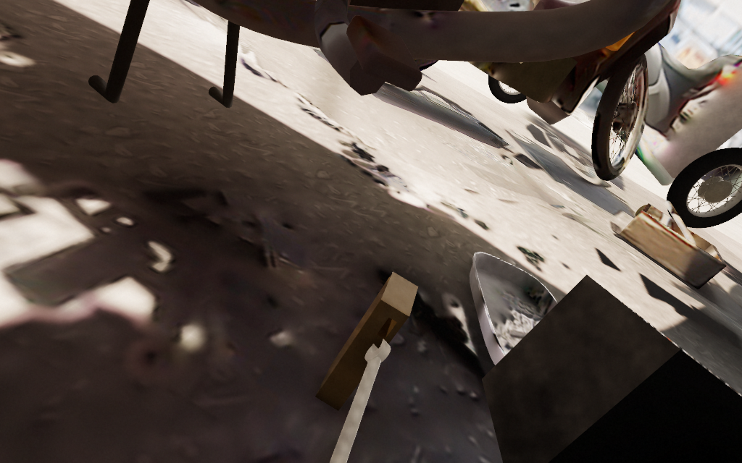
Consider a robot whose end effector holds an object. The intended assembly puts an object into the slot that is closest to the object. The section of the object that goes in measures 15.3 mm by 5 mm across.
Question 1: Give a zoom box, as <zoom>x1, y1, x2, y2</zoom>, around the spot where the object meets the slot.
<zoom>310, 280, 440, 410</zoom>
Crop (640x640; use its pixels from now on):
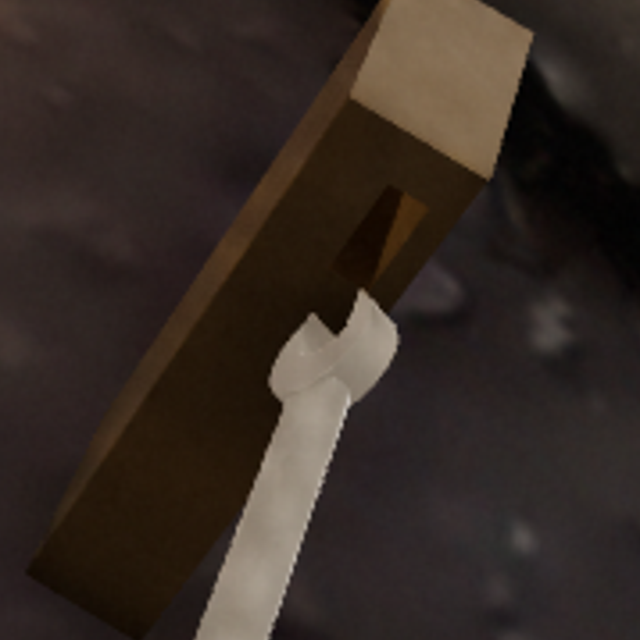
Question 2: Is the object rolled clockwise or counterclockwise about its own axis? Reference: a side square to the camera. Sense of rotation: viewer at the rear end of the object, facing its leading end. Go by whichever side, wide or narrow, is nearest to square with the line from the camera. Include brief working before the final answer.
Across its leading end, its midline runs from (336, 299) to (362, 329)
Square to the camera, that would run from (329, 306) to (369, 322)
So it's rolled about 35° clockwise
Answer: clockwise
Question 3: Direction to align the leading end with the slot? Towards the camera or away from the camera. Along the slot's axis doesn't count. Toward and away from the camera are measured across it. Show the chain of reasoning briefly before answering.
Leading end at (349, 314), slot at (378, 238)
Gap along the axis ≈ 7.2 mm
Pushed straight in, it lands at (363, 275)
Its miss has a component of 40.4 px away from the camera
Scale that way ≈ 6.4 px/mm
Offset = 40.4 / 6.4 = 6.3 mm
Answer: towards
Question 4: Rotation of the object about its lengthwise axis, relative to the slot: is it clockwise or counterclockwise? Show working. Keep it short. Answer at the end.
Across its leading end, its midline runs from (336, 299) to (362, 329)
Matched to the slot, that would run from (331, 303) to (367, 325)
So it's rolled about 23° clockwise
Answer: clockwise
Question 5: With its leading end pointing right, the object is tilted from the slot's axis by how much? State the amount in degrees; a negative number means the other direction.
0
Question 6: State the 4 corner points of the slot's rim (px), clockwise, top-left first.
(388, 183), (429, 208), (368, 291), (328, 267)
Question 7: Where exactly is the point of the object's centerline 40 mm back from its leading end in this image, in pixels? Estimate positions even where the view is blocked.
(254, 574)
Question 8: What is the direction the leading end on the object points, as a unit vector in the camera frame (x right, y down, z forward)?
[0.26, -0.39, 0.88]
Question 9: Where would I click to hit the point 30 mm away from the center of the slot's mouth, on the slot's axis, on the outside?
(314, 412)
